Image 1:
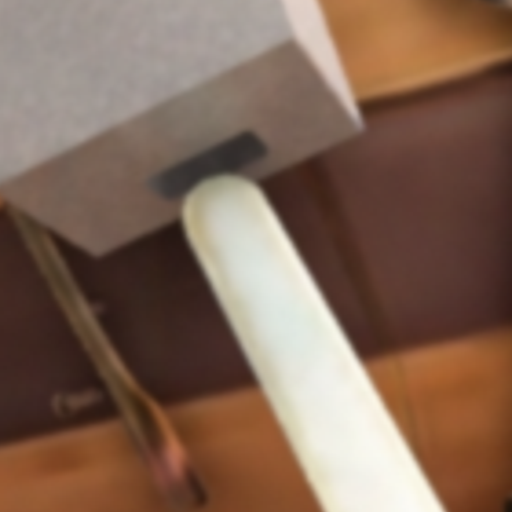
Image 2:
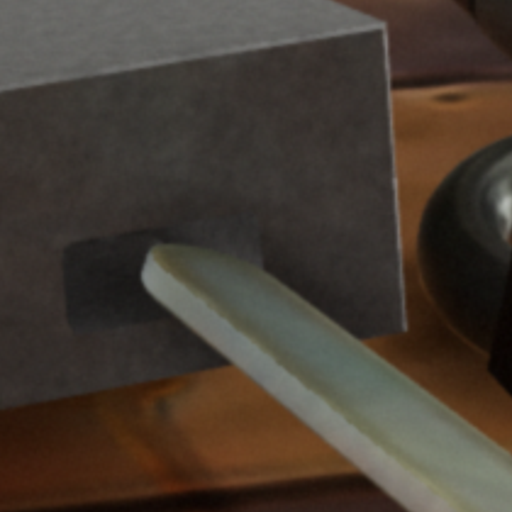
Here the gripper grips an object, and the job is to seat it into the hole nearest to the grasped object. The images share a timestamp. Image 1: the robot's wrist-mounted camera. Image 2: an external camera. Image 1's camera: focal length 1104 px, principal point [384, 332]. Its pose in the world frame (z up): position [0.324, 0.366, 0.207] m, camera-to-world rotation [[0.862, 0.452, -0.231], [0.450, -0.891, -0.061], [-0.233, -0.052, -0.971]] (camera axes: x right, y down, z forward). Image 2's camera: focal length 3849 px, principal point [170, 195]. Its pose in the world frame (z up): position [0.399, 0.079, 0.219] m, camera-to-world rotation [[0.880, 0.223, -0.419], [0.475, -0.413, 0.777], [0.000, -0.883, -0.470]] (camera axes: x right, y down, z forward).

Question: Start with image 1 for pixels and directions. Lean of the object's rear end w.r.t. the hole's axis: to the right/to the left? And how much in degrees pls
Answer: right, 11°
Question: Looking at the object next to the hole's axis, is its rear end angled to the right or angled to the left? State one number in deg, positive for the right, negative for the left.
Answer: 11
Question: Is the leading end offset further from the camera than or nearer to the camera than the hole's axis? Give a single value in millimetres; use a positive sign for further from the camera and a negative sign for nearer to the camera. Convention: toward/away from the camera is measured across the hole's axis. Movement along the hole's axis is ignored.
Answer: -2
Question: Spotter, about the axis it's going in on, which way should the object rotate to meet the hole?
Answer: Counterclockwise
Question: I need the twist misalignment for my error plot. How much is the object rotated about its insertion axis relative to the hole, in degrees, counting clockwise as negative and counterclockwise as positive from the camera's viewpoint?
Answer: -19°
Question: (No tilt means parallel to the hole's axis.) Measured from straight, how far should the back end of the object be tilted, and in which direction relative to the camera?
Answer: 9°, toward the camera
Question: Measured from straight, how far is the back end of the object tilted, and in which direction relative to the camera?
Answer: 9°, away from the camera
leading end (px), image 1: [207, 182]
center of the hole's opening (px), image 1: [207, 166]
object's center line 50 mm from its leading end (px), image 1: [351, 449]
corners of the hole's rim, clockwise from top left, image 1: [140, 181], [250, 128], [273, 152], [167, 202]
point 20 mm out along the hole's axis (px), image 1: [238, 269]
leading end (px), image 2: [178, 258]
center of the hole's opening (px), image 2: [164, 272]
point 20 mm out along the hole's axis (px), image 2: [241, 321]
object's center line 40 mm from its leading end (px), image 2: [401, 434]
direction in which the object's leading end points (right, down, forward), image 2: [-0.49, -0.37, 0.79]
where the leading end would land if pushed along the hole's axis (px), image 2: [162, 249]
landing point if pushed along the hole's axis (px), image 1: [201, 160]
